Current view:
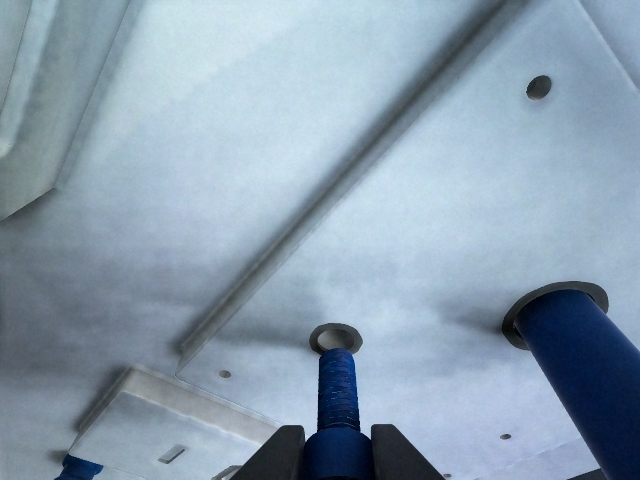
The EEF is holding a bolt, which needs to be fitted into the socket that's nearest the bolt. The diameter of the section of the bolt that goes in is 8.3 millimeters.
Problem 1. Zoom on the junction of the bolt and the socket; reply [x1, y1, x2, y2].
[210, 260, 430, 480]
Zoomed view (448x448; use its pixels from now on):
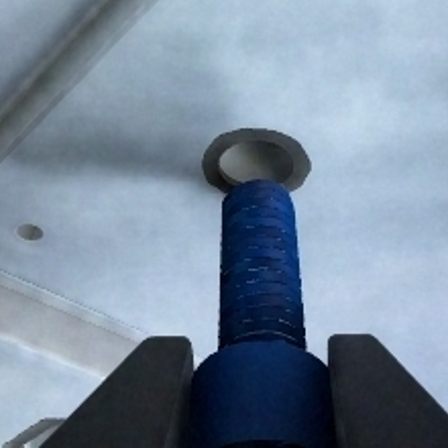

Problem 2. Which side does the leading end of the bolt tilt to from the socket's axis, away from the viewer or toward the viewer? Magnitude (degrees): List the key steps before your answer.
Leading end at (258, 207)
20 mm back along its center line: (261, 380)
If it were straight, that would be at (263, 397)
The difference has a component of 14.8 px toward the viewer
At about 5.48 px/mm, that's 14.8 / 5.48 = 2.7 mm
Its back end leans asin(2.7 / 20) = 8° that way, so its leading end points away from the viewer
Final answer: away, 8 degrees

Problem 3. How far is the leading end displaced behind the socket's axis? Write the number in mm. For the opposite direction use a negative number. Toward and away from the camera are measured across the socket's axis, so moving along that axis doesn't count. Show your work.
Leading end at (258, 207), socket at (256, 166)
Gap along the axis ≈ 4.3 mm
Pushed straight in, it lands at (257, 176)
Its miss has a component of 9.9 px away from the viewer
Scale that way ≈ 5.59 px/mm
Offset = 9.9 / 5.59 = 1.8 mm
Final answer: 1.8
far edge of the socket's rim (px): (256, 190)
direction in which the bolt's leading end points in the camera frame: [0.03, -0.44, 0.90]
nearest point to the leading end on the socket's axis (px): (256, 197)
